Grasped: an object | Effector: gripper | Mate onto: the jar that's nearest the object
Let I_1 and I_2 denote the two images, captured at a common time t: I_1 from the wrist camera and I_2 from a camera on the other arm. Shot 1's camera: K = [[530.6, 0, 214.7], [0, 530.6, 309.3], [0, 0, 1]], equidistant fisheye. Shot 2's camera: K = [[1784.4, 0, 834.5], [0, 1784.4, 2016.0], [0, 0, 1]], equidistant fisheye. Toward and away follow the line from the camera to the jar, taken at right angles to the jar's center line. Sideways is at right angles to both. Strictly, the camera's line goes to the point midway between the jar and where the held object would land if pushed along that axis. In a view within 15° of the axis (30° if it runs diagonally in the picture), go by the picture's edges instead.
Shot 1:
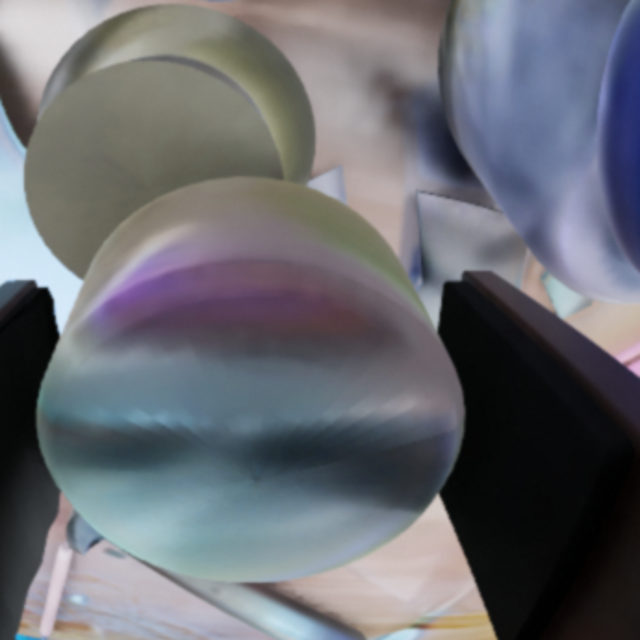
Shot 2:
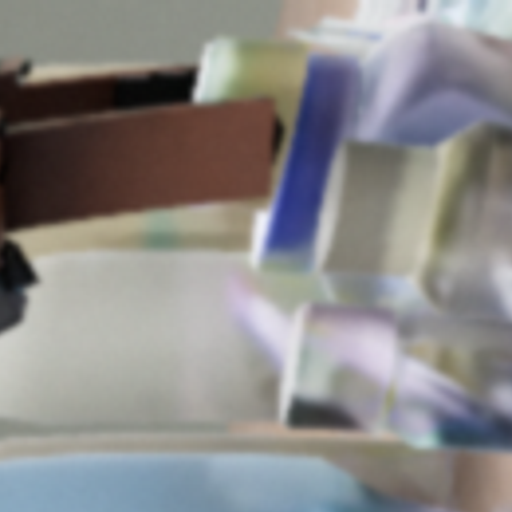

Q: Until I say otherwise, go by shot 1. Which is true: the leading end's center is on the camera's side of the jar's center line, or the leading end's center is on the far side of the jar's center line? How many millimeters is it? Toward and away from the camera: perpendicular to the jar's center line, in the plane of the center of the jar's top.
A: far side, 16.0 mm

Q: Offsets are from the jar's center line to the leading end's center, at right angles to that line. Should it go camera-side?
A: Yes.
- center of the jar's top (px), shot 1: (150, 190)
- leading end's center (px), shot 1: (248, 350)
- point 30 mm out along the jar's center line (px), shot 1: (105, 287)
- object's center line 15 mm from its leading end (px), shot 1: (250, 428)
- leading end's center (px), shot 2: (286, 126)
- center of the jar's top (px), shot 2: (330, 205)
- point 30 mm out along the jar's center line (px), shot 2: (205, 200)
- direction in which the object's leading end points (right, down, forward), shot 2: [0.90, -0.14, 0.41]
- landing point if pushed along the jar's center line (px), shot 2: (341, 130)
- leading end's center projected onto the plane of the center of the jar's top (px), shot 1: (246, 302)
